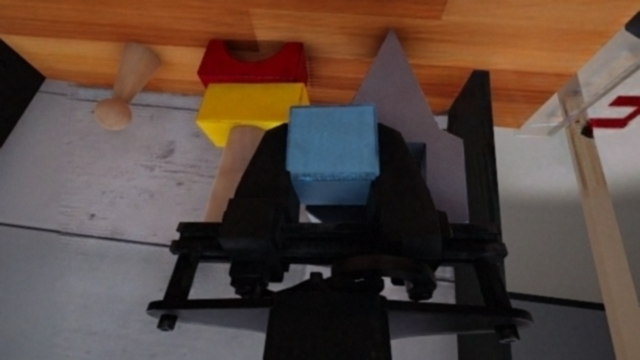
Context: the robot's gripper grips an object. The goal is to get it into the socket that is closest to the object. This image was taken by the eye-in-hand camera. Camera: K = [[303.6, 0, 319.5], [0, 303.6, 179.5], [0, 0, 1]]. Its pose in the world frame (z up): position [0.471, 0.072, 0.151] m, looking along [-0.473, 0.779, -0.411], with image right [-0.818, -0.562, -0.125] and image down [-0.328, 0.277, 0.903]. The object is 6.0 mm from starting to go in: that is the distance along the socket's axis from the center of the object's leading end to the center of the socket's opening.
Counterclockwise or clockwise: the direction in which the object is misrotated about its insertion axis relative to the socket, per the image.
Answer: counterclockwise
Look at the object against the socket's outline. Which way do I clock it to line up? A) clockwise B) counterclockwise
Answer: A
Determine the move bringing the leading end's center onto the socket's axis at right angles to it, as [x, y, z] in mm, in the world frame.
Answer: [-14.9, -14.4, -3.4]
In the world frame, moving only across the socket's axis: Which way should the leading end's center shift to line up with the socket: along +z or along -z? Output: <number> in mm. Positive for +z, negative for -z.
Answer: -3.4
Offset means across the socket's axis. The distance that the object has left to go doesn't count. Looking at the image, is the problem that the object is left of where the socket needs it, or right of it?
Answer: It's left of it.
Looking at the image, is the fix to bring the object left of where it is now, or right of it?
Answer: The fix is to bring it right.
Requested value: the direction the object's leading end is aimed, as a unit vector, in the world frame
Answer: [-0.62, 0.78, -0.06]
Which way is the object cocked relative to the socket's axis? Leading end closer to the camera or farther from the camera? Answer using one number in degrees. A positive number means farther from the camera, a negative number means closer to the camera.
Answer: 4.3
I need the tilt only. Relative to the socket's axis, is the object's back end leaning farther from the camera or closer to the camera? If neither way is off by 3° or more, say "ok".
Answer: Closer
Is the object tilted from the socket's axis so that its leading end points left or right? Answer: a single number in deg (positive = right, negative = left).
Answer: -4.9
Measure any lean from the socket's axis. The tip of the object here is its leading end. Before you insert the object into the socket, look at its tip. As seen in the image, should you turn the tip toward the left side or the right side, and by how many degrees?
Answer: The right side, 4.9 degrees
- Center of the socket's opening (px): (384, 174)
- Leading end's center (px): (334, 173)
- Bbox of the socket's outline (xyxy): [341, 140, 427, 213]
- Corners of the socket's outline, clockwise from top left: (348, 140), (426, 142), (427, 213), (341, 207)
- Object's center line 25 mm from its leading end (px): (332, 145)
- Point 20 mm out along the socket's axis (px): (386, 150)
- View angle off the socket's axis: 26.4°
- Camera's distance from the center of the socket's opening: 13.4 cm
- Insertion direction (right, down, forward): [0.16, 0.43, 0.89]
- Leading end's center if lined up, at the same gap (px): (385, 167)
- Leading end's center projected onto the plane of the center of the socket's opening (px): (336, 179)
